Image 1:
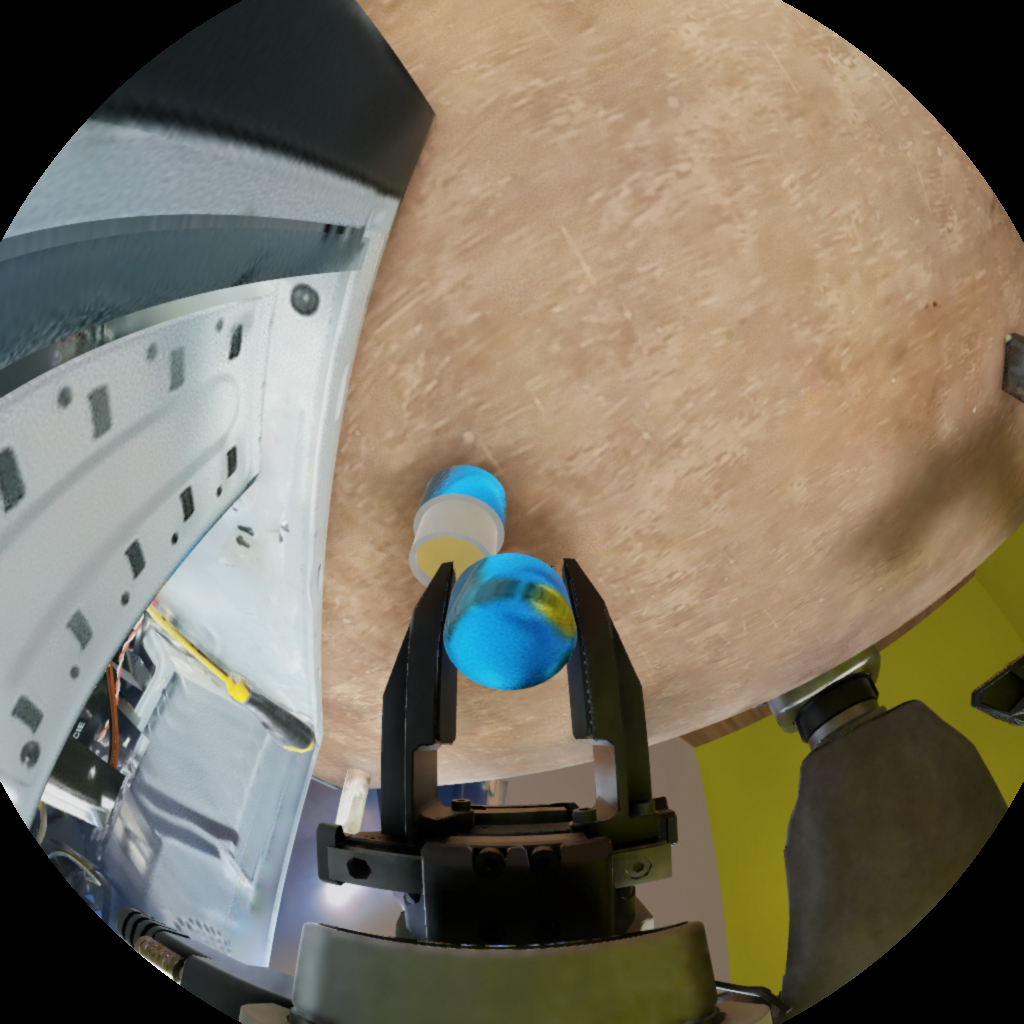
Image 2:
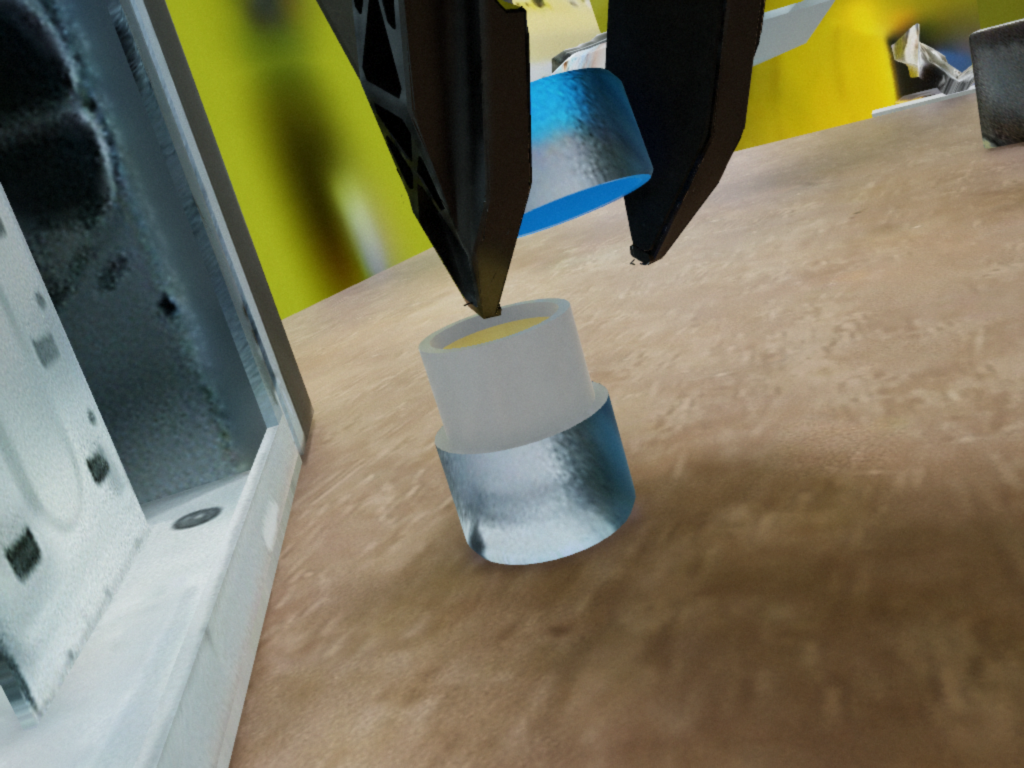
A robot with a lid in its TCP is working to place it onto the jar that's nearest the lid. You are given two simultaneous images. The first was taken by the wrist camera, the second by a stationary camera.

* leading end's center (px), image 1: (509, 604)
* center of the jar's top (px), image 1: (450, 566)
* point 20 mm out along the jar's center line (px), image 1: (440, 614)
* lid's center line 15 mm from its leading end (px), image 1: (510, 636)
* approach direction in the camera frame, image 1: [0.03, -0.56, 0.82]
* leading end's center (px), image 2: (564, 210)
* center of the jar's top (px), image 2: (493, 324)
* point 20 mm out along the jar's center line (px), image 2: (460, 210)
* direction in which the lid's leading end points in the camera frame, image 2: [0.34, 0.94, 0.02]
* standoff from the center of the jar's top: 1.43 cm
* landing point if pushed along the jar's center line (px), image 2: (585, 289)
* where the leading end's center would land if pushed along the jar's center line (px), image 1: (510, 570)
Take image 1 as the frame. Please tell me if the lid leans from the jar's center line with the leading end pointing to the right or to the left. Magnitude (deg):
left, 1 degree
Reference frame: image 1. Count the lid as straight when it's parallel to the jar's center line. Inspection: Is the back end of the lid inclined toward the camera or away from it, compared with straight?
The back end is inclined 15° toward the camera.
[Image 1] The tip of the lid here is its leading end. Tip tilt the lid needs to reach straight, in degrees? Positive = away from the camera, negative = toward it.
-15°
